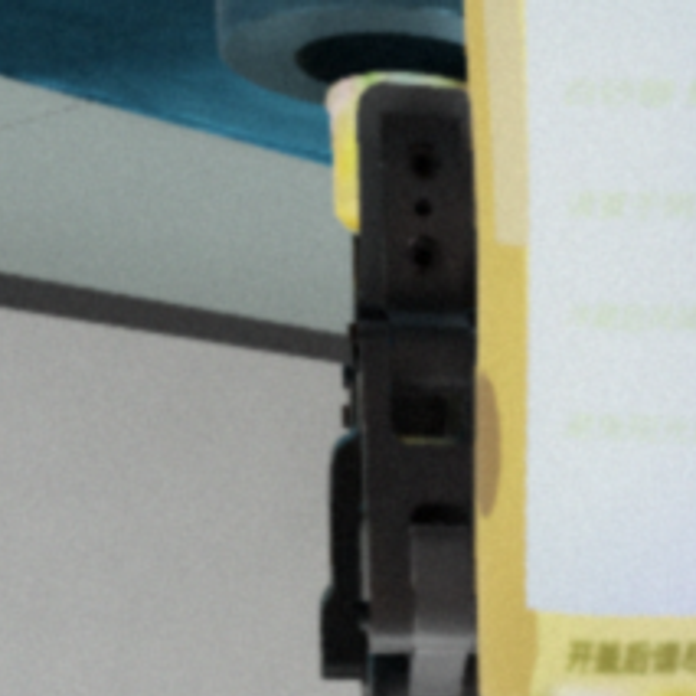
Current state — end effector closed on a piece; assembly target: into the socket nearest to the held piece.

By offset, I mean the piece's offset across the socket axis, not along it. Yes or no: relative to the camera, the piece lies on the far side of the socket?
Yes
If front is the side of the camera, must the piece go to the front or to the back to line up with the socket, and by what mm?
To the front, 7 mm.
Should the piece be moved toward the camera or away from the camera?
toward the camera
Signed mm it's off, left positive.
-3 mm
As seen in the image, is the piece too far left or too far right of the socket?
Too far right
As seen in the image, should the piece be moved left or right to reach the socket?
Left
